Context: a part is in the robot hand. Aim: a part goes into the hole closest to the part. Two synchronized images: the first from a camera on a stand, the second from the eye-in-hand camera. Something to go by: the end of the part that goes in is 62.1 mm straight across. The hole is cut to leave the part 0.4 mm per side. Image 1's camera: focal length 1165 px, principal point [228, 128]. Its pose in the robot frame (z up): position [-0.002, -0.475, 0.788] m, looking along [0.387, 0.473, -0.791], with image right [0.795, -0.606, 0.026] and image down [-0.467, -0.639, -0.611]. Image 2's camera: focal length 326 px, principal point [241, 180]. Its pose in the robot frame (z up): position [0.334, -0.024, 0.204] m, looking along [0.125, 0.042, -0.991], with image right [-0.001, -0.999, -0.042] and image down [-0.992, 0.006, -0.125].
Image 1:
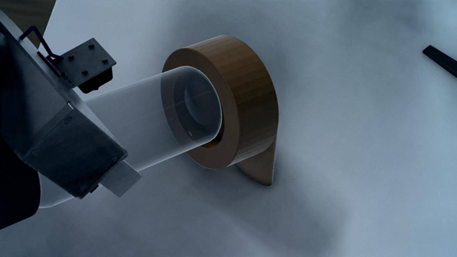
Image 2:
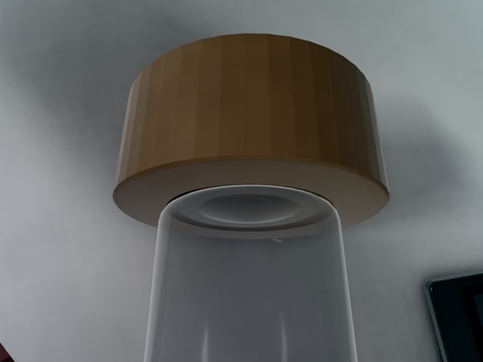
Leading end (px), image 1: [199, 102]
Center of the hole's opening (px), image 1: [198, 109]
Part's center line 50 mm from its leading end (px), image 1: [147, 122]
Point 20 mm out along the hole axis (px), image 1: [178, 117]
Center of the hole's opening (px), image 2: [249, 213]
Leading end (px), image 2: [248, 210]
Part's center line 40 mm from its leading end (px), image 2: [249, 333]
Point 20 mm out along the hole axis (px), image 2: [249, 266]
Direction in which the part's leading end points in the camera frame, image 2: [0.00, -0.93, 0.37]
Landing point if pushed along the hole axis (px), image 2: [248, 207]
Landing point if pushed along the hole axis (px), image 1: [200, 102]

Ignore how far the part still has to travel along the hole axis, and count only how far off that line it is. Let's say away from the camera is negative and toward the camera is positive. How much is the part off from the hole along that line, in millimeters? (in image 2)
+8.0 mm

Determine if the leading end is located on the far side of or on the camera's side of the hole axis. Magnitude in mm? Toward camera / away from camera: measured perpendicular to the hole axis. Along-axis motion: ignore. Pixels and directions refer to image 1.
Camera's side, 6.3 mm

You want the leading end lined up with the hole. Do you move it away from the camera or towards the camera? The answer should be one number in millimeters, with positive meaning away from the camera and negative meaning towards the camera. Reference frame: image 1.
+6.3

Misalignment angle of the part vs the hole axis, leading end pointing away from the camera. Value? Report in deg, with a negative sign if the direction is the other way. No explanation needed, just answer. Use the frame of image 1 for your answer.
0
